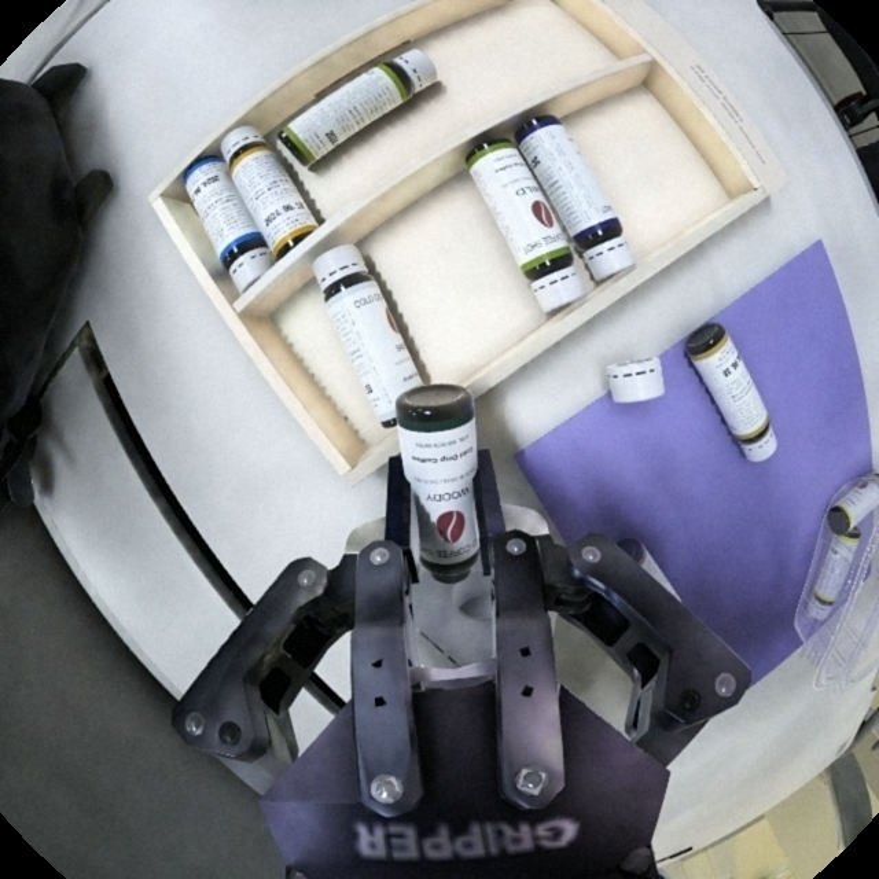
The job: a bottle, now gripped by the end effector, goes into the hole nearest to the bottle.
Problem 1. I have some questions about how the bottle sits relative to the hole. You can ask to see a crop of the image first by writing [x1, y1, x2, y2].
[300, 300, 630, 630]
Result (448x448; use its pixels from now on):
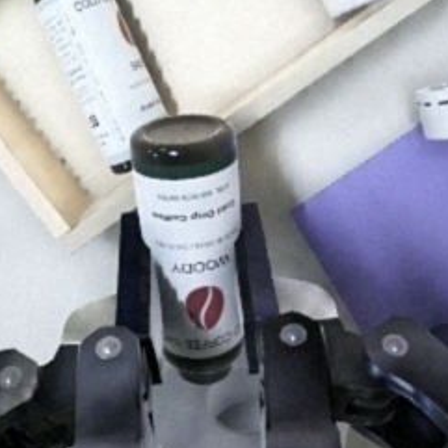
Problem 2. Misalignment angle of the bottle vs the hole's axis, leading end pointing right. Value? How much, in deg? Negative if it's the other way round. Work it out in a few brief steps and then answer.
Leading end at (204, 364)
50 mm back along its center line: (189, 209)
If it were straight, that would be at (186, 216)
The difference has a component of 2.8 px right
At about 4.33 px/mm, that's 2.8 / 4.33 = 0.6 mm
Its back end leans asin(0.6 / 50) = 1° that way, so its leading end points left
So: -1
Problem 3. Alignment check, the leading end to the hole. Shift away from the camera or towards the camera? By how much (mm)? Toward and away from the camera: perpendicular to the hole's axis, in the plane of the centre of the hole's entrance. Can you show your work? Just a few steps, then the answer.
Leading end at (204, 364), hole at (248, 398)
Gap along the axis ≈ 13.2 mm
Pushed straight in, it lands at (208, 393)
Its miss has a component of 8.5 px away from the camera
Scale that way ≈ 2.55 px/mm
Offset = 8.5 / 2.55 = 3.3 mm
So: 3.3 mm towards
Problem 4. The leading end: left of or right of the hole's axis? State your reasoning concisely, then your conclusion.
Leading end at (204, 364), hole at (248, 398)
Gap along the axis ≈ 13.2 mm
Pushed straight in, it lands at (208, 393)
Its miss has a component of 39.1 px left
Scale that way ≈ 3.36 px/mm
Offset = 39.1 / 3.36 = 11.6 mm
So: Left
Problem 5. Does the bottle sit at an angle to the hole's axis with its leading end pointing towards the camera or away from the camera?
Towards
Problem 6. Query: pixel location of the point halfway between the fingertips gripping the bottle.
(192, 233)
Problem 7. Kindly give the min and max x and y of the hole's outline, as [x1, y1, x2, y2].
[206, 367, 290, 432]
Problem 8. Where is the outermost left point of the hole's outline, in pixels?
(206, 402)
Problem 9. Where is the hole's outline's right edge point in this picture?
(289, 394)
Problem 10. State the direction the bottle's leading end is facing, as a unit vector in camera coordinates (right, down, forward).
[0.09, 0.90, 0.43]
